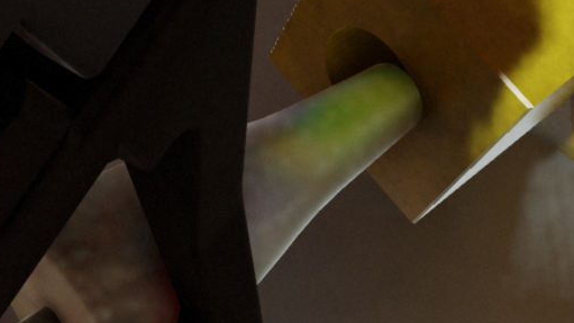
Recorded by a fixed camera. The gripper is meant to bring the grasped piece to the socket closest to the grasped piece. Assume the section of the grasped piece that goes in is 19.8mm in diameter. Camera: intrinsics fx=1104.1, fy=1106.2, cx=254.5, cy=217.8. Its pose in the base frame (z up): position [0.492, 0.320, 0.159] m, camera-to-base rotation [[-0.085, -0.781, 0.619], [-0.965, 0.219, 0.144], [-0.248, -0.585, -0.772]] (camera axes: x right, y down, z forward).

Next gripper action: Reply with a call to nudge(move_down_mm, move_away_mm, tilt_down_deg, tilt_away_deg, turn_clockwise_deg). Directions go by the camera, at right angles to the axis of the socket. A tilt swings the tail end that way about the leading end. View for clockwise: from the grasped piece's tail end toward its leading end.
nudge(-4.3, 4.7, 2, 2, 0)
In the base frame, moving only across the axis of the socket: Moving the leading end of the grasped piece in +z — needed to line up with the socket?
no
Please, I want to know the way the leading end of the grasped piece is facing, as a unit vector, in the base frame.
[0.62, -0.74, -0.26]
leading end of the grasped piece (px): (395, 94)
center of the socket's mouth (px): (369, 82)
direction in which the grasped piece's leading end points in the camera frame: [0.73, -0.49, 0.48]
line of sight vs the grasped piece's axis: 52 degrees
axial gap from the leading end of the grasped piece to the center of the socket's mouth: 0.5 mm
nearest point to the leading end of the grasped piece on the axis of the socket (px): (367, 83)
